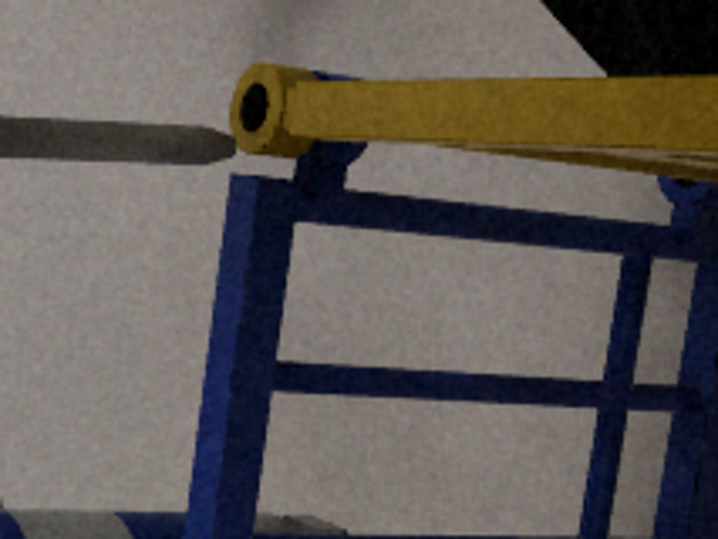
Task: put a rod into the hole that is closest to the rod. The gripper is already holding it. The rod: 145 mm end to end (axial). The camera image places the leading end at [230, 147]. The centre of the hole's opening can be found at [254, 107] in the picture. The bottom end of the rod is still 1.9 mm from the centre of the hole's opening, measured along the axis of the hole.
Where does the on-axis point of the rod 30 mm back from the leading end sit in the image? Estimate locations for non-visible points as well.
[64, 139]

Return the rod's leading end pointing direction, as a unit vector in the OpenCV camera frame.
[0.88, -0.03, 0.47]

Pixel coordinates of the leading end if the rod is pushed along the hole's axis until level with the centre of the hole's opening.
[240, 148]

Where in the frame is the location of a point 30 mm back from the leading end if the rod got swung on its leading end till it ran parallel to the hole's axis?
[56, 126]

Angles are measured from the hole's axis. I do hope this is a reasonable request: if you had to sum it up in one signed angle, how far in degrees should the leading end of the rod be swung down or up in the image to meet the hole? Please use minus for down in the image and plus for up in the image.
-3°

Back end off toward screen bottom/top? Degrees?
Toward screen bottom, 3°

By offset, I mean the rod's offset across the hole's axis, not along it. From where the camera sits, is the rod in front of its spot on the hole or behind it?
behind

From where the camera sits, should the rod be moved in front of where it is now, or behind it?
in front

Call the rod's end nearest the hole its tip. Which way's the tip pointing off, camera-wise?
Away from the camera.

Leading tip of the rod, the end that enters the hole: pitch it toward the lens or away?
Toward the lens
